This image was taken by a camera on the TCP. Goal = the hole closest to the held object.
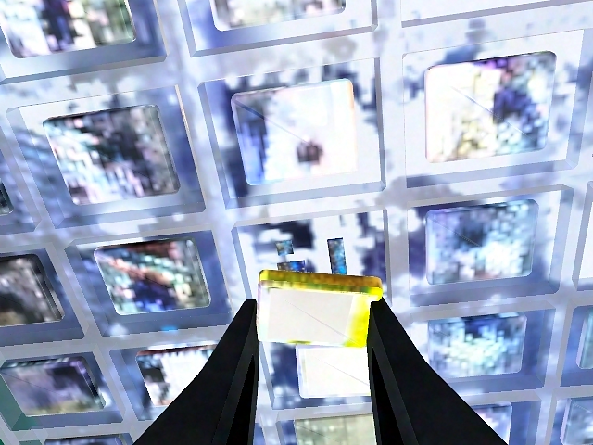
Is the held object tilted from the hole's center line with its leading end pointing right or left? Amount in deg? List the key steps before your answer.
Leading end at [315, 302]
10 mm back along its center line: [316, 332]
If it were straight, that would be at [316, 326]
The difference has a component of 0.4 px left
At about 3.81 px/mm, that's 0.4 / 3.81 = 0.1 mm
Its rear end leans asin(0.1 / 10) = 1° that way, so its leading end points right
Final answer: right, 1°
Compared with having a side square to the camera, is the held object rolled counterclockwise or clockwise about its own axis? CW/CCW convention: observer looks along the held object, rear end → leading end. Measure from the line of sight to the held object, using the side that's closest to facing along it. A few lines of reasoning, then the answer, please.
Across its leading end, its midline runs from [257, 299] to [372, 306]
Square to the camera, that would run from [258, 303] to [373, 302]
So it's rolled about 7° clockwise
Final answer: clockwise
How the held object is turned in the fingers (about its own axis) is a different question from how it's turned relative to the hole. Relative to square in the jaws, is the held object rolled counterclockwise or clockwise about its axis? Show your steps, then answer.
Across its leading end, its midline runs from [257, 299] to [372, 306]
Square in the fingers, that would run from [258, 303] to [373, 302]
So it's rolled about 7° clockwise
Final answer: clockwise
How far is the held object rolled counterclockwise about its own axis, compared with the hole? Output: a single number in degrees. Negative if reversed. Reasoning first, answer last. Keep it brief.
Across its leading end, its midline runs from [257, 299] to [372, 306]
Matched to the hole, that would run from [258, 307] to [373, 298]
So it's rolled about 13° clockwise
Final answer: -13
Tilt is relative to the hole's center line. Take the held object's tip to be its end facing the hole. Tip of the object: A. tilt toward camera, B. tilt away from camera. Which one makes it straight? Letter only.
B
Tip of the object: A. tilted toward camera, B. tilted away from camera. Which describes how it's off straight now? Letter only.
A
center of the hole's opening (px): [314, 270]
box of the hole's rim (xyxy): [229, 209, 392, 322]
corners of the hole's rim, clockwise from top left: [229, 227], [387, 209], [392, 309], [251, 322]
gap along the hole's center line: 16.5 mm
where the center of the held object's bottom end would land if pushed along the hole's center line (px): [314, 269]
